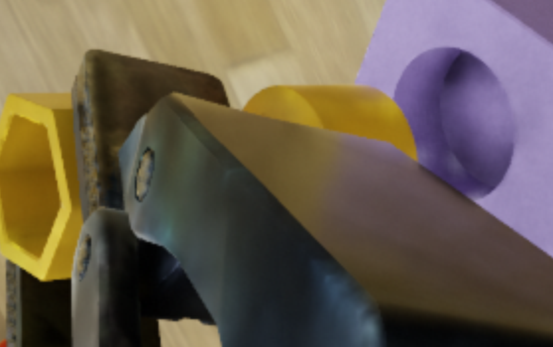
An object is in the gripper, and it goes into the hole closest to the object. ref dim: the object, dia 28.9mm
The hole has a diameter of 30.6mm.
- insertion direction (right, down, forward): [0.74, -0.15, 0.65]
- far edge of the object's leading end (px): (313, 174)
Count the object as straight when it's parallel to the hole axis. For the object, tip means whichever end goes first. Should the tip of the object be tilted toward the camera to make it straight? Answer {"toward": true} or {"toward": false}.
{"toward": false}
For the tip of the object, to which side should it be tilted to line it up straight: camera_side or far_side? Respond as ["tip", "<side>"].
["tip", "far_side"]
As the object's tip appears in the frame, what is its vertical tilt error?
Tip tilted down
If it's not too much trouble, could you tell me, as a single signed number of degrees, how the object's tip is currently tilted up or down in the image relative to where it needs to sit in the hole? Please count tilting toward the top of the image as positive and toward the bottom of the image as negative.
-7°
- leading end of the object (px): (363, 163)
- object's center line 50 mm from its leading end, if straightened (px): (133, 218)
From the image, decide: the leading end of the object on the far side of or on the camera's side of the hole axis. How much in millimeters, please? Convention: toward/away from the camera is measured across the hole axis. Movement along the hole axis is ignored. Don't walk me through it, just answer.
far side, 2.4 mm
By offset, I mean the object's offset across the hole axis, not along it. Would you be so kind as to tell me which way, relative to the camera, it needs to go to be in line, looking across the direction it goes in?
Toward the camera
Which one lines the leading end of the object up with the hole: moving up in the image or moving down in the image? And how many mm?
up, 3.3 mm
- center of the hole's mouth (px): (450, 125)
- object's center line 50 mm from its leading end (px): (121, 180)
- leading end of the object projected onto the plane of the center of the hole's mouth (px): (444, 144)
